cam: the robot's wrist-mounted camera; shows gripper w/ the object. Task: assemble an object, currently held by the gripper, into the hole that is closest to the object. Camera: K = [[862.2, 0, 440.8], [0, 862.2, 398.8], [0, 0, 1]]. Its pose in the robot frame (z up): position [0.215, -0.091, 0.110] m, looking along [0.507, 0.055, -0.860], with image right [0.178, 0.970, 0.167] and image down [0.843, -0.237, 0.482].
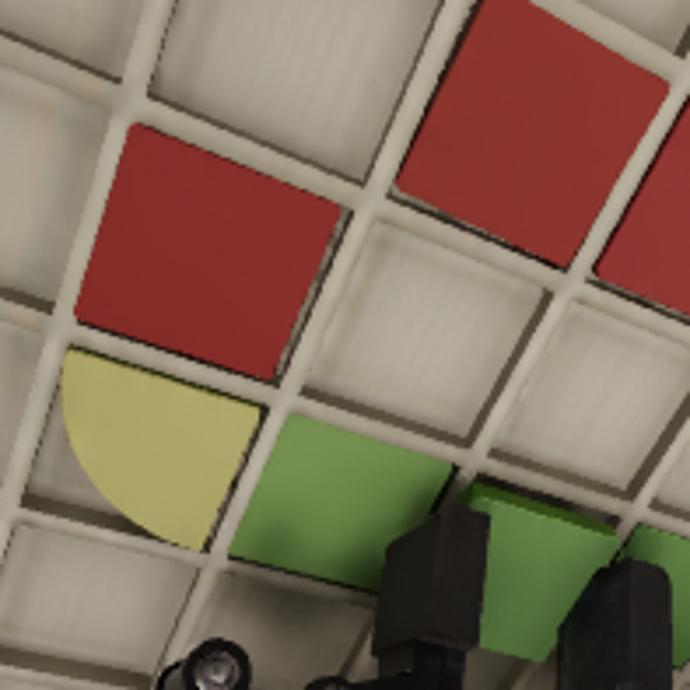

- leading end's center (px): (505, 569)
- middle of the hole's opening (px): (513, 560)
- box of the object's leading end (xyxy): [396, 480, 615, 646]
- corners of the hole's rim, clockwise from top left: (477, 471), (624, 517), (545, 638), (403, 603)
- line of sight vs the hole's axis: 42 deg
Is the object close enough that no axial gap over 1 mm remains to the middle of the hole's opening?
no
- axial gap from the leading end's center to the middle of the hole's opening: 4 mm
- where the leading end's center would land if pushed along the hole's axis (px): (500, 554)
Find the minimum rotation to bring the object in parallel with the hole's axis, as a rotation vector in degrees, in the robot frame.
[1, 1, 0]
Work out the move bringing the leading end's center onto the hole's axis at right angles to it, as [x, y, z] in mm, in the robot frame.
[1.8, 1.9, 0.0]
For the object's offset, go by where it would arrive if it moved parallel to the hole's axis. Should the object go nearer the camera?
No
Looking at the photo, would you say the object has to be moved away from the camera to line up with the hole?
Yes
